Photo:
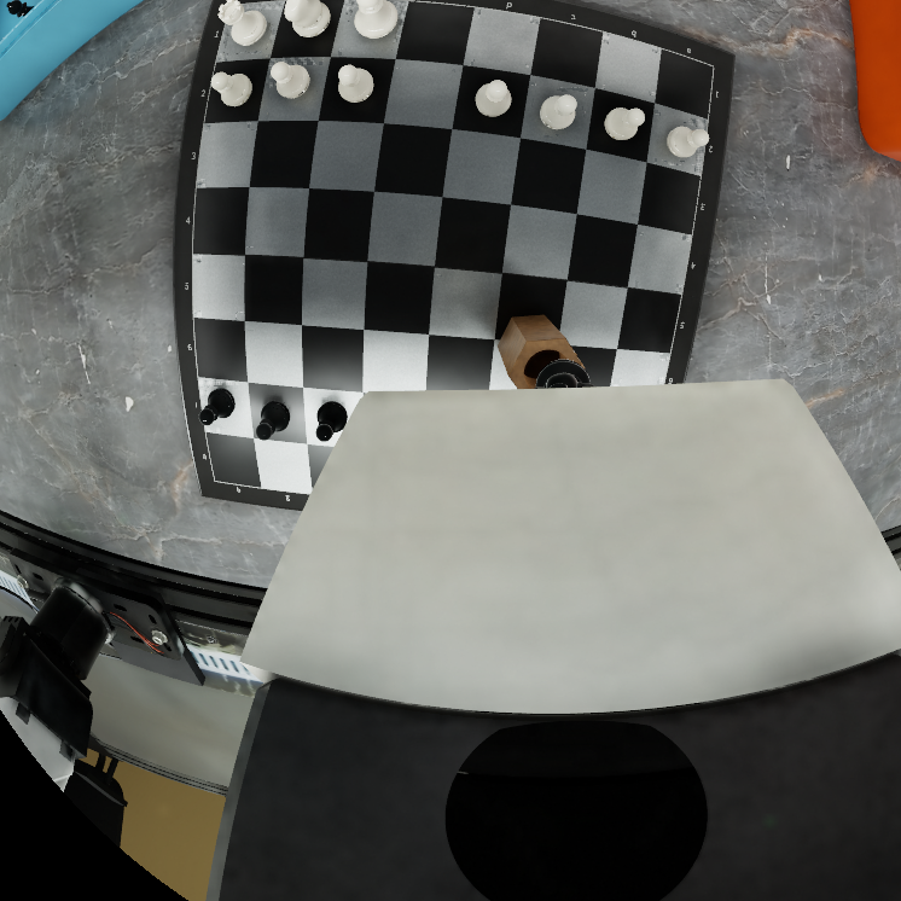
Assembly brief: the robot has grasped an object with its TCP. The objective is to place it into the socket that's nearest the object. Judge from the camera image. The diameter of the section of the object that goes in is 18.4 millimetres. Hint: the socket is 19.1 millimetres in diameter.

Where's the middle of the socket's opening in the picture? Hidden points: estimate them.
[547, 372]

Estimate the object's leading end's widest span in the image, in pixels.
52

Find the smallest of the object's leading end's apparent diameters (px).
46

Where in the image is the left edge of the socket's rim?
[523, 374]

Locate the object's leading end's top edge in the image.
[563, 357]

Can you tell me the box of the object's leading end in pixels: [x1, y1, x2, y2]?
[537, 357, 588, 404]

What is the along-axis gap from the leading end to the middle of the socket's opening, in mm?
25.6

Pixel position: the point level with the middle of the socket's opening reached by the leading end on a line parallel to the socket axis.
[547, 359]

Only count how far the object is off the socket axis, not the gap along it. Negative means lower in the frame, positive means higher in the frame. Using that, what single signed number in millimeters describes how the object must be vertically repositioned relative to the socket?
-5.6 mm

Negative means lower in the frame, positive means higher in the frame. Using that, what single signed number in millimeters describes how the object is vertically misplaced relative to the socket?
+5.6 mm

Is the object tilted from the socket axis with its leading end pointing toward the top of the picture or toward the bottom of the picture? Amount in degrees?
5 degrees up

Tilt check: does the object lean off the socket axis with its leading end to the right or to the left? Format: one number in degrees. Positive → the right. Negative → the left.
12
